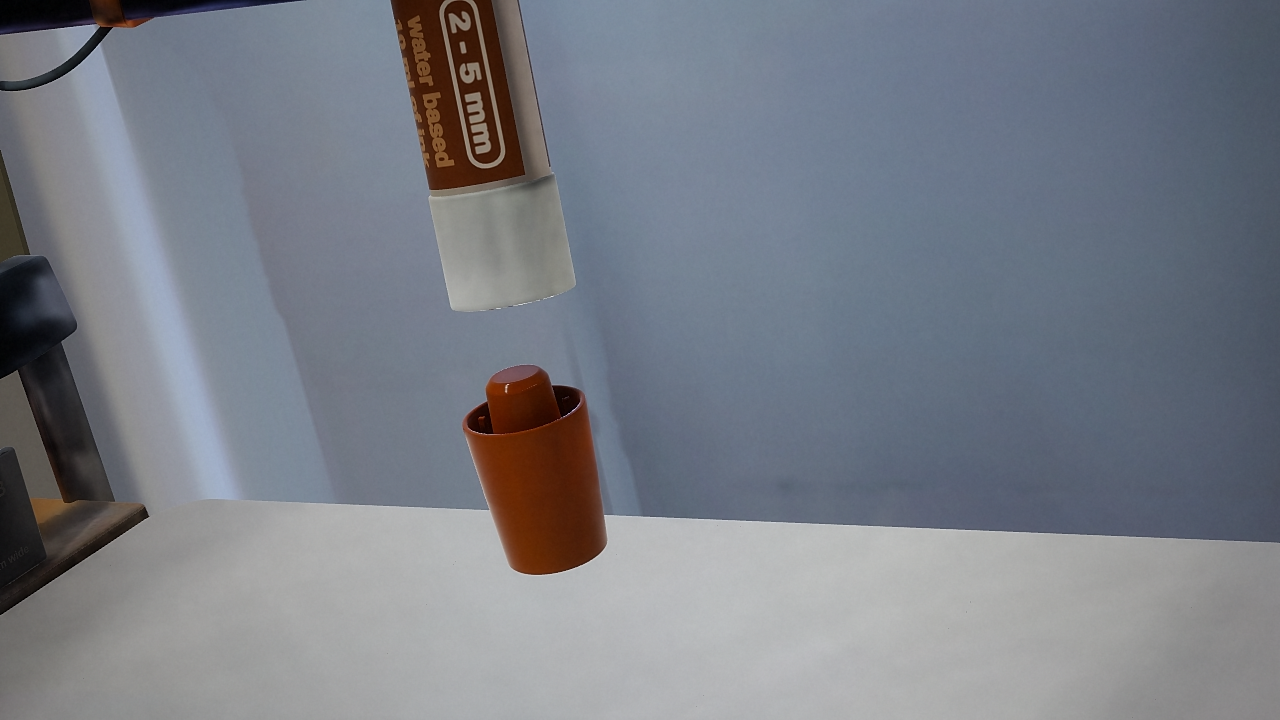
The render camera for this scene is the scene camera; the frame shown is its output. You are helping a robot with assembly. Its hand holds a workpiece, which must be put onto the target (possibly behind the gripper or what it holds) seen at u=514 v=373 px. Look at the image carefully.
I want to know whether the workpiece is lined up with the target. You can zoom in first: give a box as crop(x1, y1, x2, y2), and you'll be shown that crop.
crop(300, 60, 740, 500)
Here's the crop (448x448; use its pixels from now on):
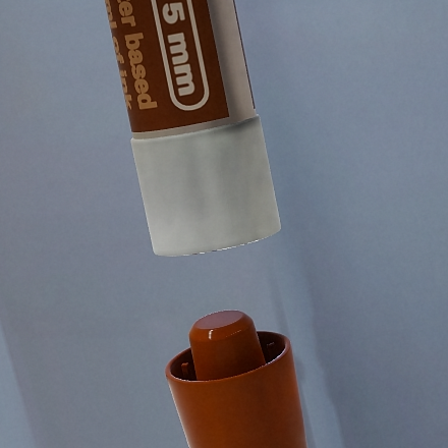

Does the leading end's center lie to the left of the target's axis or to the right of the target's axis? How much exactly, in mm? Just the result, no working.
Right, 2 mm

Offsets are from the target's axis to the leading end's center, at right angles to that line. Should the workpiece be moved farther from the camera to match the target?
No

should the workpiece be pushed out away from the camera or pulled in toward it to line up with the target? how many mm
pulled in toward the camera, 3 mm

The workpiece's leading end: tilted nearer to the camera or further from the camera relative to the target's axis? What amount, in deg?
Nearer, 8.1 deg

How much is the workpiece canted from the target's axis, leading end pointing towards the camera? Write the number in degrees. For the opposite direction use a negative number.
+8.1
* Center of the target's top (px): [218, 319]
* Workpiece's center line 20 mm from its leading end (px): [189, 98]
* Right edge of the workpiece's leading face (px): [281, 228]
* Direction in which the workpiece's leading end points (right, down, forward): [0.18, 0.97, 0.19]
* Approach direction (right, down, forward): [0.20, 0.92, 0.33]
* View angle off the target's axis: 71.4 deg
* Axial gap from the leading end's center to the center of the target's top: 10 mm
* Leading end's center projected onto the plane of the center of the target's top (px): [234, 309]
